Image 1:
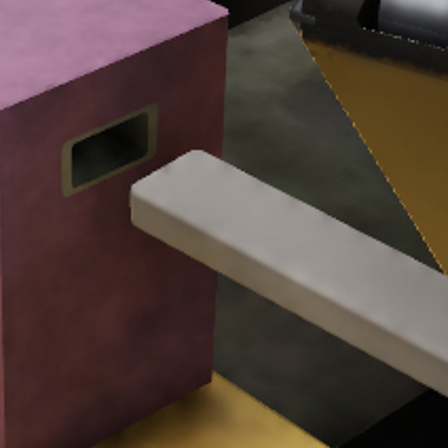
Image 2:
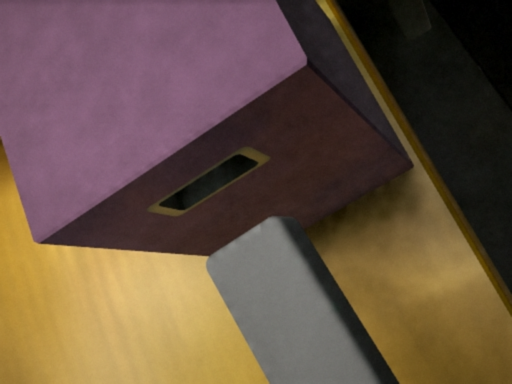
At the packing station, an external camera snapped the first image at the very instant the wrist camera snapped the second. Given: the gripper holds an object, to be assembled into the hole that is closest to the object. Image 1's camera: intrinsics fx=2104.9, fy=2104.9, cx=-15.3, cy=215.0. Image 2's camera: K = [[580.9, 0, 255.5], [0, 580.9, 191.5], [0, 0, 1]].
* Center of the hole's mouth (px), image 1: [110, 149]
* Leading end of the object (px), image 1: [157, 183]
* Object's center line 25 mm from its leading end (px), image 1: [275, 246]
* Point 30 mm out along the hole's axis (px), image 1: [236, 223]
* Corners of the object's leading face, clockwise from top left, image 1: [125, 186], [189, 143], [189, 181], [126, 224]
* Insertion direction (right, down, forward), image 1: [-0.62, -0.41, 0.66]
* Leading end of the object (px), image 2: [245, 235]
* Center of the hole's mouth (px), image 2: [209, 183]
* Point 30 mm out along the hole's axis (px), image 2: [282, 349]
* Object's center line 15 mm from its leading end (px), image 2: [290, 313]
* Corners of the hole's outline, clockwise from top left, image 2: [156, 205], [238, 153], [260, 163], [183, 211]
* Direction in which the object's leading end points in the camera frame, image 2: [-0.49, -0.81, 0.31]
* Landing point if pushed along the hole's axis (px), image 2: [221, 182]
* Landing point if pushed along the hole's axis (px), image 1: [115, 158]

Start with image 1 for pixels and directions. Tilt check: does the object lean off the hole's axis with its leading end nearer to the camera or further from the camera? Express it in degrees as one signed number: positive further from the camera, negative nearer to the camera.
-5.5

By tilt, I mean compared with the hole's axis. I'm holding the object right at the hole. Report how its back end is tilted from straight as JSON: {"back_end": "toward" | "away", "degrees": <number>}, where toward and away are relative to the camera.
{"back_end": "away", "degrees": 5.5}

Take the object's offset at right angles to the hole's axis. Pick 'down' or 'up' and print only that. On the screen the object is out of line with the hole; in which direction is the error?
down

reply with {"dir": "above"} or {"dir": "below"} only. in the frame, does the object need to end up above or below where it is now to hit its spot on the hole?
{"dir": "above"}

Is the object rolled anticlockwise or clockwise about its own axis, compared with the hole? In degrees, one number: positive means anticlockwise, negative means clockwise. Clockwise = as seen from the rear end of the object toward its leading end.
4.9

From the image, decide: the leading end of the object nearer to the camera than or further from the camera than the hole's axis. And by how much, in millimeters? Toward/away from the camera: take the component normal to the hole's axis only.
2.4 mm further

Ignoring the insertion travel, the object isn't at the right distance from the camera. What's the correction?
Bring it closer to the camera.
